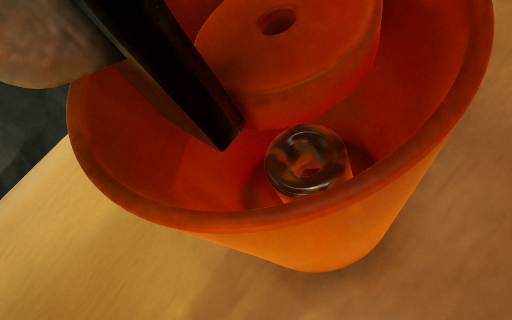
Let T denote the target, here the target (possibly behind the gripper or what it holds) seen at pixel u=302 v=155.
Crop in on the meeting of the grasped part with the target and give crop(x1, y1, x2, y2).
crop(170, 0, 450, 280)
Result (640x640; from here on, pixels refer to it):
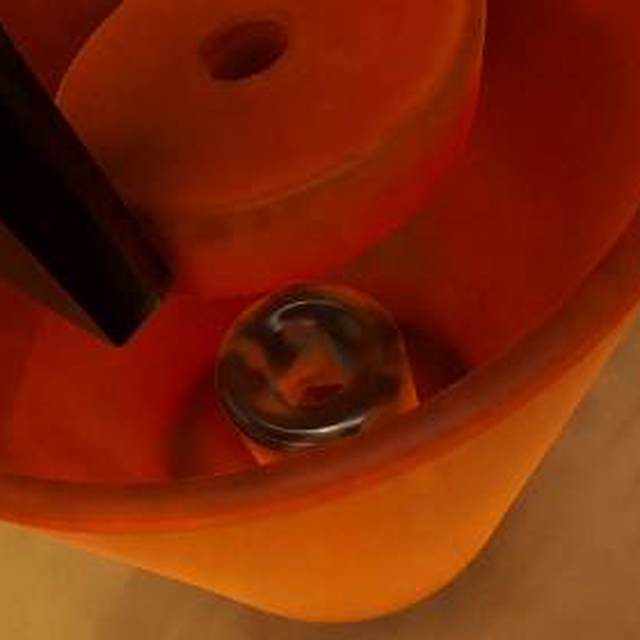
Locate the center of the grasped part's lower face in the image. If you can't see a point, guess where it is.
[264, 134]
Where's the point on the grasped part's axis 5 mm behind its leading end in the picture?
[248, 91]
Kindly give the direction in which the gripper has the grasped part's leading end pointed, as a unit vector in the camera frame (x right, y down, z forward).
[0.35, 0.49, 0.80]
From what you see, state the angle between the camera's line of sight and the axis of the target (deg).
31.3°
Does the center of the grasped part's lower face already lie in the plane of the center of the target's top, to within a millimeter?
no
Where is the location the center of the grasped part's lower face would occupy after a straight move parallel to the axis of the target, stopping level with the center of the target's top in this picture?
[334, 357]
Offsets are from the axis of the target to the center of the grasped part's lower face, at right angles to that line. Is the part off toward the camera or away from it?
toward
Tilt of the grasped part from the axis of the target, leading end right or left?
right
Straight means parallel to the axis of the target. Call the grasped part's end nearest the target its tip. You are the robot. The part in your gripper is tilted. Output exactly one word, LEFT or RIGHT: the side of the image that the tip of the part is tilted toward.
RIGHT
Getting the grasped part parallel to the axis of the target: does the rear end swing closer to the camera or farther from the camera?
closer
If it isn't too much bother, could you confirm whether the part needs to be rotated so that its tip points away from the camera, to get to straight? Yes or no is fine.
Yes
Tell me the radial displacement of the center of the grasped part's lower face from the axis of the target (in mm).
4 mm
